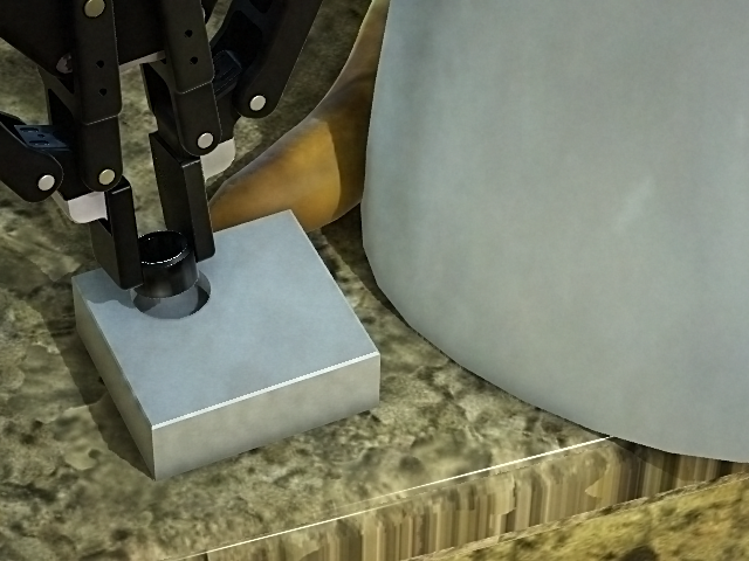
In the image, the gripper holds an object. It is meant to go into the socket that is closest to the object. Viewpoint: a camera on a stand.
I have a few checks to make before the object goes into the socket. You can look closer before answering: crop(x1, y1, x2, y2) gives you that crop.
crop(90, 230, 230, 370)
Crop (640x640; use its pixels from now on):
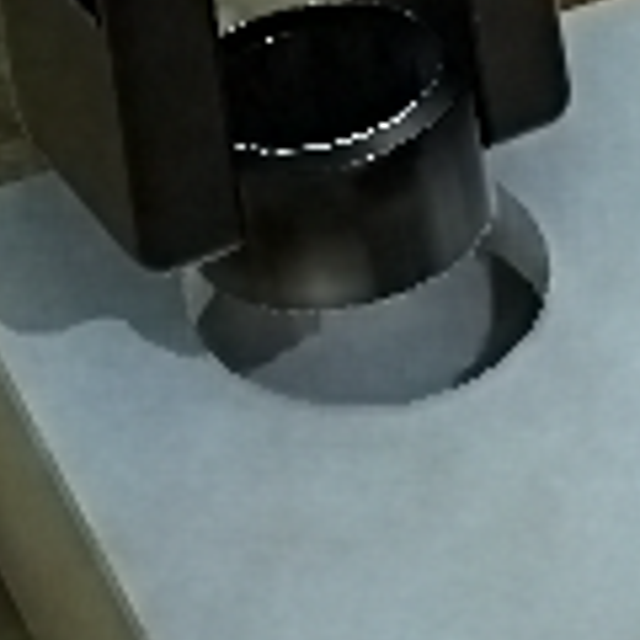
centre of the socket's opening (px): (366, 276)
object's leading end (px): (342, 228)
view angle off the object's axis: 56°
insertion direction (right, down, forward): [-0.01, 0.69, 0.72]
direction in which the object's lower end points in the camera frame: [0.11, 0.82, 0.57]
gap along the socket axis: 9.1 mm
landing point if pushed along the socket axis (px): (348, 323)
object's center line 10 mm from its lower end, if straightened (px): (335, 121)

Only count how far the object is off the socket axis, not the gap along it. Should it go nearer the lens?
No

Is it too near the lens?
Yes

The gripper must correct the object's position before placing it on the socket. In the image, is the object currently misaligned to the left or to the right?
To the left

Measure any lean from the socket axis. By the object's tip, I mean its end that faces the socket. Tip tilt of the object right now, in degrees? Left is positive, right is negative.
-6°

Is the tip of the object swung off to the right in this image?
Yes.

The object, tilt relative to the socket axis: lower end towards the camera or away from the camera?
towards

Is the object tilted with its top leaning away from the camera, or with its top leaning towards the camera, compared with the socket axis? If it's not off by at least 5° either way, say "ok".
away
